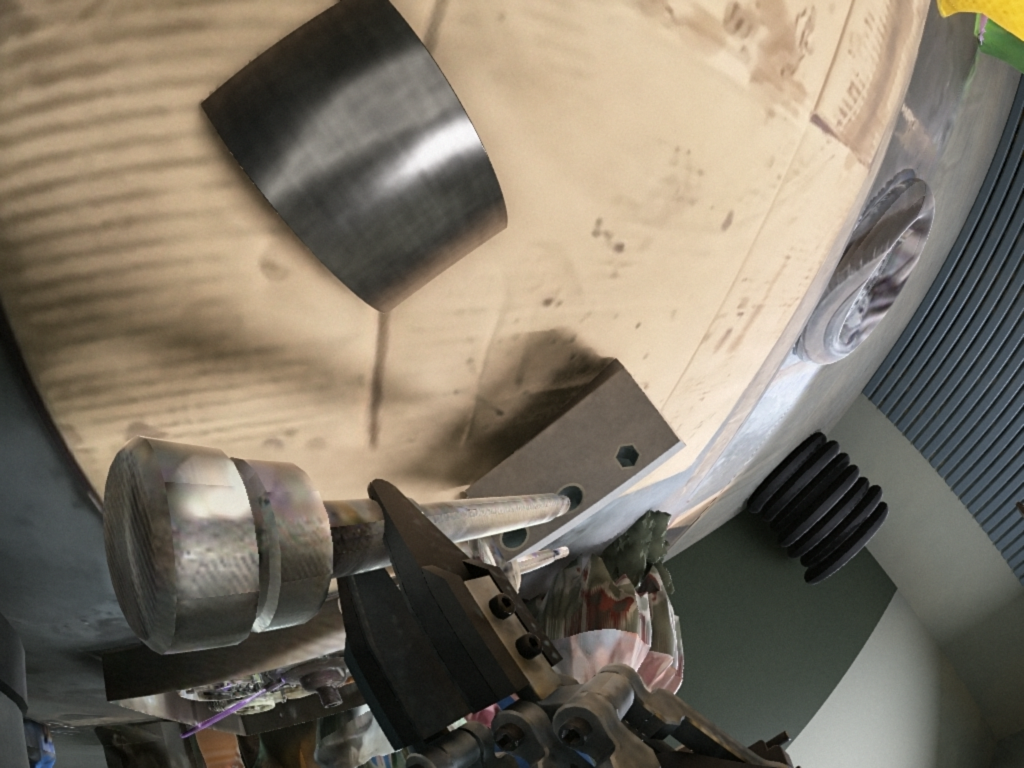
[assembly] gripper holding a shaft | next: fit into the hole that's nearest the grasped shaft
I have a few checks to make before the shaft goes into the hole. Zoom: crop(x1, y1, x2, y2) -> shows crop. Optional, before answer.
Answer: crop(500, 430, 630, 560)
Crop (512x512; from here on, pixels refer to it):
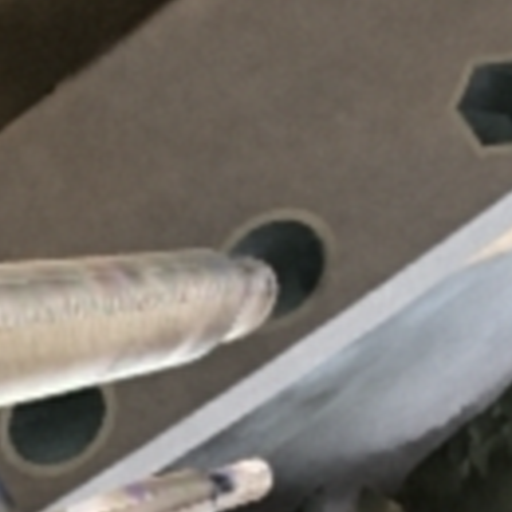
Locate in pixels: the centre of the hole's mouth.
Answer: (271, 271)
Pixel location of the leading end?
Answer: (233, 299)
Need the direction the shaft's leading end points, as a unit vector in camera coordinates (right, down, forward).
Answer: [0.45, 0.18, 0.87]
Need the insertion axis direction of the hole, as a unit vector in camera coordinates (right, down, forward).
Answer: [0.44, 0.18, 0.88]
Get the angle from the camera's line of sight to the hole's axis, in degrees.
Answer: 19.1
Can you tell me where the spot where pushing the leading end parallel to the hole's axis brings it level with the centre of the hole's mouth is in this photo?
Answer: (299, 286)
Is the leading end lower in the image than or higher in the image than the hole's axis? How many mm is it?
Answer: 3 mm lower
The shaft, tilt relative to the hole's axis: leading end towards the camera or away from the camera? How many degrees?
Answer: 0.9° towards
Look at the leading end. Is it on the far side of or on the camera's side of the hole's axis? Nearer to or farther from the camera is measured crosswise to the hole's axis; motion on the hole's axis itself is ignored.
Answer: Camera's side
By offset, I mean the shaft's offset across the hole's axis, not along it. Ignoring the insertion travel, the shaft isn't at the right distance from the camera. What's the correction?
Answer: Move it farther from the camera.
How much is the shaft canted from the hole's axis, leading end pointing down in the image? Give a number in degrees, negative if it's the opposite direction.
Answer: 0.4
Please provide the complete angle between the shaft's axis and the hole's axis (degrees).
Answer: 1.0
